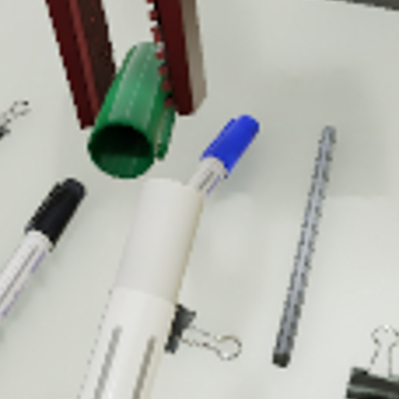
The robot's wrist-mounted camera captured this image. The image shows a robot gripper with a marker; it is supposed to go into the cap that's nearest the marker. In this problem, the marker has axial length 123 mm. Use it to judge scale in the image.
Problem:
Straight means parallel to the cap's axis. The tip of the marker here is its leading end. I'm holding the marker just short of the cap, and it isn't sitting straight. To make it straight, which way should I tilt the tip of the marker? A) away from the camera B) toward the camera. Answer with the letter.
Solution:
A

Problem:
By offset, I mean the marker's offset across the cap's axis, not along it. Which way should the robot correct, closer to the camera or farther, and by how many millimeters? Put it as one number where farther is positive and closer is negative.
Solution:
+6 mm

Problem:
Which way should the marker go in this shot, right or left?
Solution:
It should go left.

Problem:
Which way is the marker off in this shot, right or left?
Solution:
It's off to the right.
